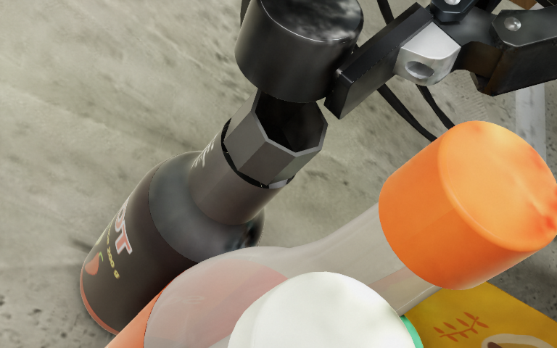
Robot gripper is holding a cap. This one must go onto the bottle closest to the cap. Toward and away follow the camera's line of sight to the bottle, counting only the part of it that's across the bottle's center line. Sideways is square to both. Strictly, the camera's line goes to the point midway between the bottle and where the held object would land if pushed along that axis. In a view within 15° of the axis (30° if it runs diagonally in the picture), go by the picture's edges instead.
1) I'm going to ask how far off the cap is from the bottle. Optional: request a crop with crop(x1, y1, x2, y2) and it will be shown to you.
crop(130, 0, 360, 230)
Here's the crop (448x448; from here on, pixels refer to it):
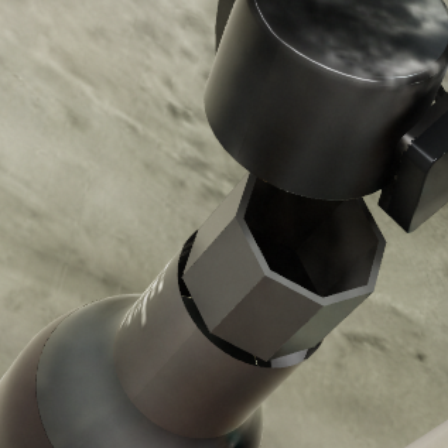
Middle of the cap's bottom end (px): [305, 122]
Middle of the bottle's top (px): [312, 229]
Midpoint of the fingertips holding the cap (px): [312, 111]
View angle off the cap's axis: 50°
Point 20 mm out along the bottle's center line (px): [373, 165]
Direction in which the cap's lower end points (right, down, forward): [-0.30, 0.62, 0.73]
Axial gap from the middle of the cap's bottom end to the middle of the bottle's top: 19.1 mm
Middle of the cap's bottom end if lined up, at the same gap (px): [370, 168]
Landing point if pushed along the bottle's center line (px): [250, 186]
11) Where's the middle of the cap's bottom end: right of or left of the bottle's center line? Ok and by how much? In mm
12.3 mm left
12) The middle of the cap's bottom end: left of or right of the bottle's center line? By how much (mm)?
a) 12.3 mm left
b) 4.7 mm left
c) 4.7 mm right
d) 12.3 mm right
a
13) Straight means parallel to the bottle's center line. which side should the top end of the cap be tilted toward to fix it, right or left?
right
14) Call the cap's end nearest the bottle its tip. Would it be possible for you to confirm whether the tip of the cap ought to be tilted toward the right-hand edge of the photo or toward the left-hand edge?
It ought to be tilted toward the left-hand edge.
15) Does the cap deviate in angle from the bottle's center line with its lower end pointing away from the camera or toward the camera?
Toward
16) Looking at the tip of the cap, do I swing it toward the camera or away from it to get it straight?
Away
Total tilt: 14°
